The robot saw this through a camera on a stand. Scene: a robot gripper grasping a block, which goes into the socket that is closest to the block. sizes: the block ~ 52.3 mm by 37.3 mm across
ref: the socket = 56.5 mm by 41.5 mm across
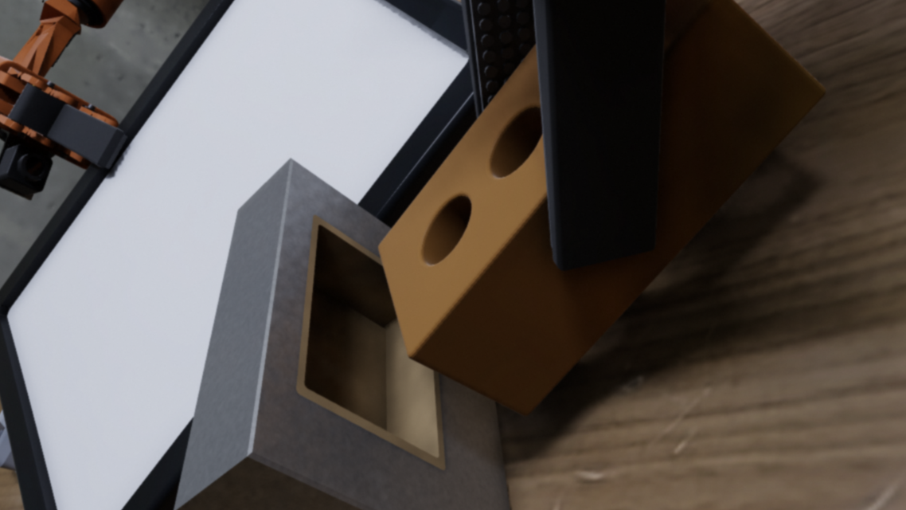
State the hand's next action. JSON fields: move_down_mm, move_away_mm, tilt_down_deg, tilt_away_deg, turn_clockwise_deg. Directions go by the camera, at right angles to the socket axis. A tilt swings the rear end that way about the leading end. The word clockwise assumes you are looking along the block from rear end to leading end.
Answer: {"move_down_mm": -9.5, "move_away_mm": -11.8, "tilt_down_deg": 12, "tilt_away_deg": -8, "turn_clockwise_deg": -1}
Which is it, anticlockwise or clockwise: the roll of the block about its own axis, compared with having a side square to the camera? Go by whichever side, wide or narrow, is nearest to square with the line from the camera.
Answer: anticlockwise
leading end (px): [446, 327]
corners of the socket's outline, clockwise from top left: [318, 223], [428, 296], [439, 459], [304, 386]
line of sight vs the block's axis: 69°
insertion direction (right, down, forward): [-0.70, 0.57, 0.44]
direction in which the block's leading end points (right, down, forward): [-0.60, 0.75, 0.29]
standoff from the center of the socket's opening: 11 mm
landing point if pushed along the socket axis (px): [416, 349]
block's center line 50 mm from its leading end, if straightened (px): [595, 216]
